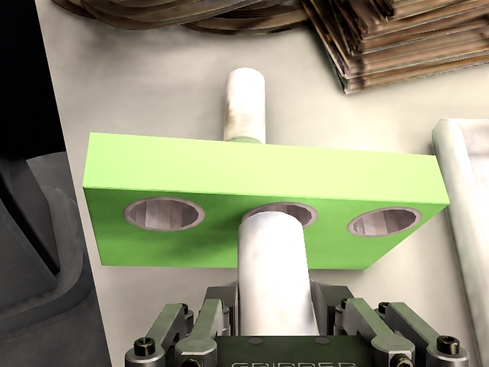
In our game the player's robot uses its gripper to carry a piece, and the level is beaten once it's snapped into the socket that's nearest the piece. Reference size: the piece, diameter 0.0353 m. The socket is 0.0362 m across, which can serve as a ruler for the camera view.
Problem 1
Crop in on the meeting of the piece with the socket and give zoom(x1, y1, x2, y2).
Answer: zoom(140, 147, 360, 367)
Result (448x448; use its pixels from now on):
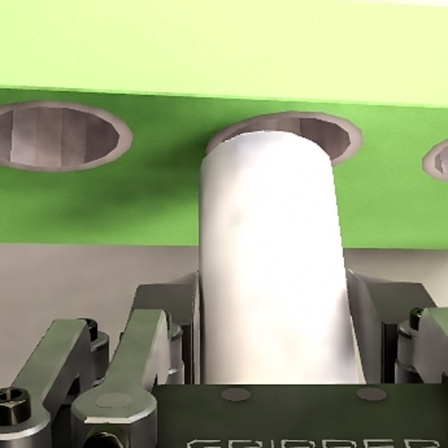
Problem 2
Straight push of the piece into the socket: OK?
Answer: No. Swing the piece's tail end 11 deg away from the camera, pivoting on its leading end. Shift the piece 5.8 mm right and 5.1 mm away from the camera. Then push it straight in.
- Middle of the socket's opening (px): (284, 147)
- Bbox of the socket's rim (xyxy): [218, 117, 350, 173]
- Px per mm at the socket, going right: 3.6
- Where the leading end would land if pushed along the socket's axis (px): (262, 141)
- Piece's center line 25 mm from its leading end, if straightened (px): (272, 255)
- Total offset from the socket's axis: 7.7 mm
